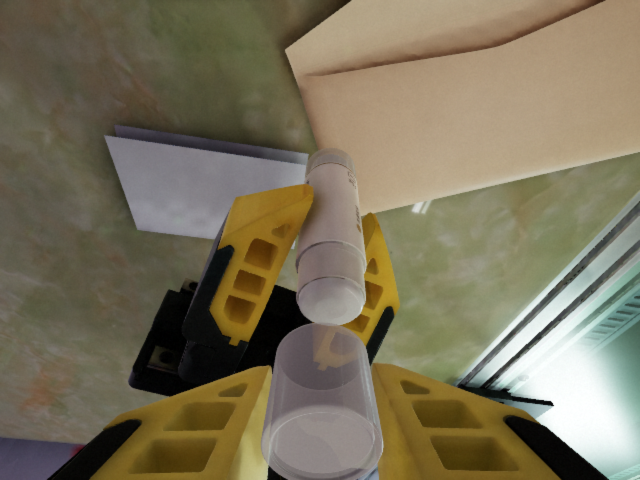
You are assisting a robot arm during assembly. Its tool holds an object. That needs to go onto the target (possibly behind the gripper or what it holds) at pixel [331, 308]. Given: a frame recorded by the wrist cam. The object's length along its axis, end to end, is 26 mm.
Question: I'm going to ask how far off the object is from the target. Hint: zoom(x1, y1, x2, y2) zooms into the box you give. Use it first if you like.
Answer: zoom(150, 170, 460, 480)
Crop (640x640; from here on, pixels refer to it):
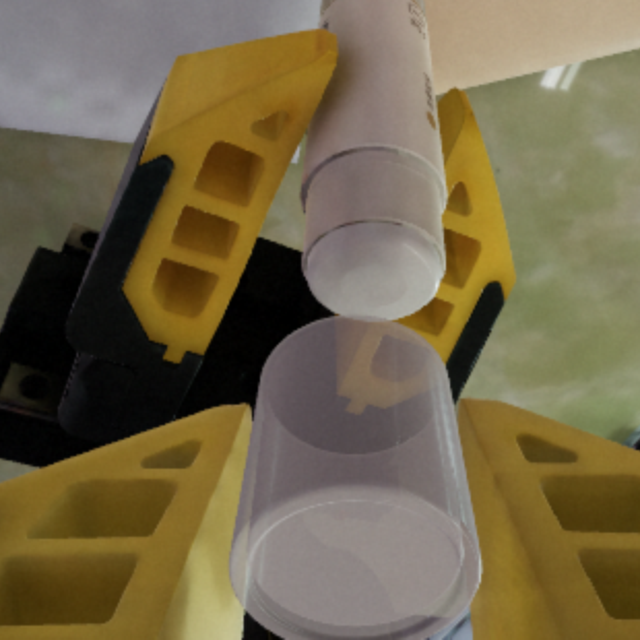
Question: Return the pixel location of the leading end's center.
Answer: [354, 389]
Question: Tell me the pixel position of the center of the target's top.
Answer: [375, 286]
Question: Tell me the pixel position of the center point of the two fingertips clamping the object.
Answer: [355, 434]
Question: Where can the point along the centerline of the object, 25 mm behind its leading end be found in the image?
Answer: [355, 566]
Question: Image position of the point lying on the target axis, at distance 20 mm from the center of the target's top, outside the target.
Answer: [378, 408]
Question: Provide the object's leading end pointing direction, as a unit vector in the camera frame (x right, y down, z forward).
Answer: [0.00, -0.42, 0.91]
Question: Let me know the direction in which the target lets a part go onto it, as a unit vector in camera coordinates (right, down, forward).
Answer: [0.00, -0.64, 0.77]
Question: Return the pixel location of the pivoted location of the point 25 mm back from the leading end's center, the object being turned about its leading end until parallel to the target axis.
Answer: [354, 599]
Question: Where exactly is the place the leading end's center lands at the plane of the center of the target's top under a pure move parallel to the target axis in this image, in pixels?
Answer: [354, 289]
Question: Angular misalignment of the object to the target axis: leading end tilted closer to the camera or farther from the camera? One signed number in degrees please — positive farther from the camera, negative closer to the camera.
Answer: 15.3
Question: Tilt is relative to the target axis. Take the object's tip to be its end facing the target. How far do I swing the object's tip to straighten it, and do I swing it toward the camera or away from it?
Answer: 15.3°, toward the camera
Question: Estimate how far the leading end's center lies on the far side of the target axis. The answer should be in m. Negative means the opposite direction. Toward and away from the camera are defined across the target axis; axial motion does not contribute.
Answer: 0.0006
